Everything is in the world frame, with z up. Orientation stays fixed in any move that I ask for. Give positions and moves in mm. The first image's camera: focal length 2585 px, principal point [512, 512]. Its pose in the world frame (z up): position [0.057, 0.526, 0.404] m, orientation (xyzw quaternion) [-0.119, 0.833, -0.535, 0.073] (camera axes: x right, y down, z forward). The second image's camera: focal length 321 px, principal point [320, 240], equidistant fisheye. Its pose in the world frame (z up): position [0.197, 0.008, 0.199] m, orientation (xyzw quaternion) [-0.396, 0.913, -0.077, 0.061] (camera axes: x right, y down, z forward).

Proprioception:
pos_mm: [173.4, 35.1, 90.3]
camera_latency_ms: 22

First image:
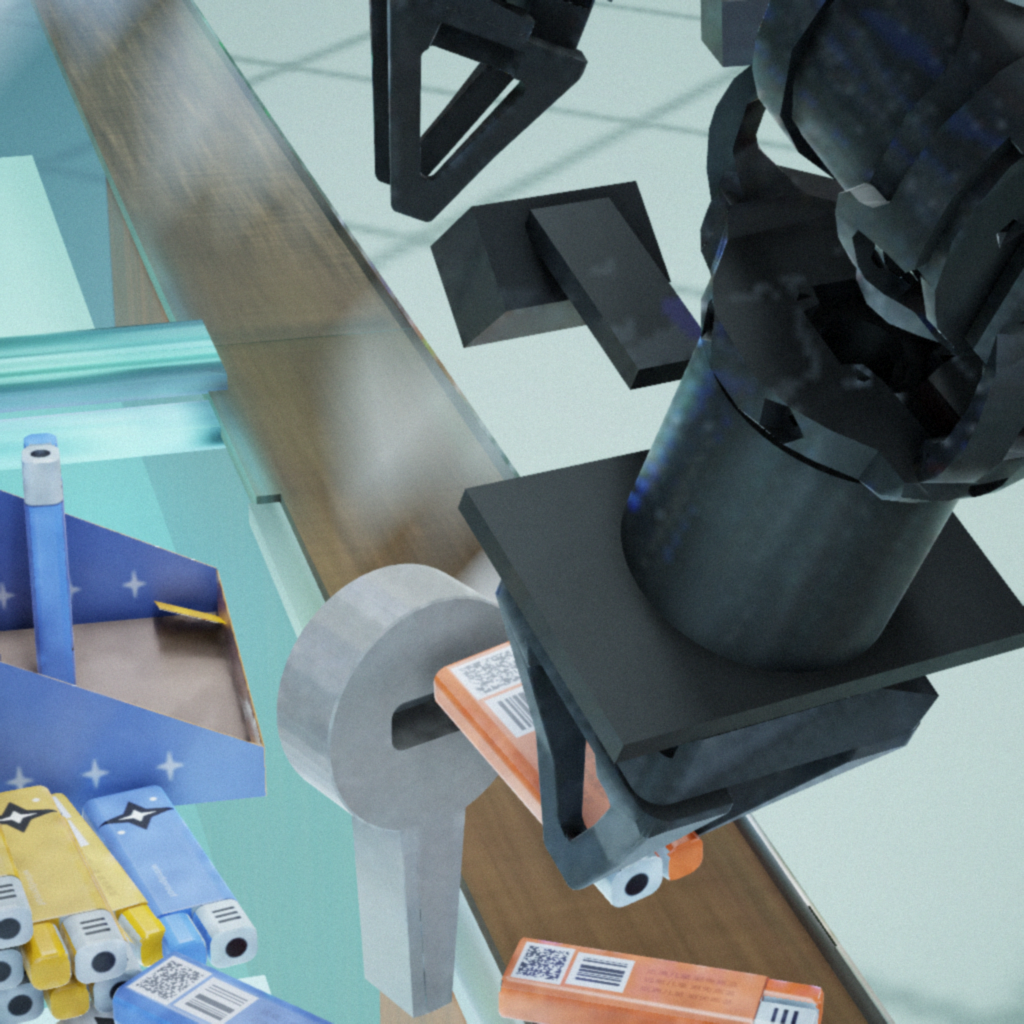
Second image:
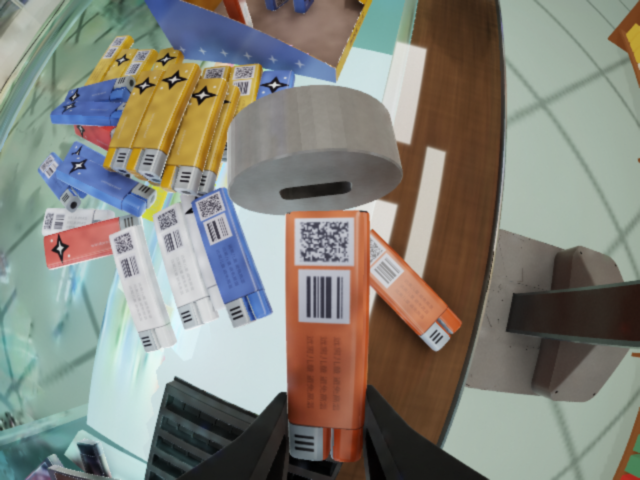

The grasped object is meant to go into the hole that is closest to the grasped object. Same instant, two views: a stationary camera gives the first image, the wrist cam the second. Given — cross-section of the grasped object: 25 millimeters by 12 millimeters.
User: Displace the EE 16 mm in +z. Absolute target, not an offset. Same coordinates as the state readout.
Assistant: [173.4, 35.1, 106.3]
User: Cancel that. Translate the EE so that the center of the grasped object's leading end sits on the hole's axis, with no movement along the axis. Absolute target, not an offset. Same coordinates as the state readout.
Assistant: [175.3, 37.7, 72.8]
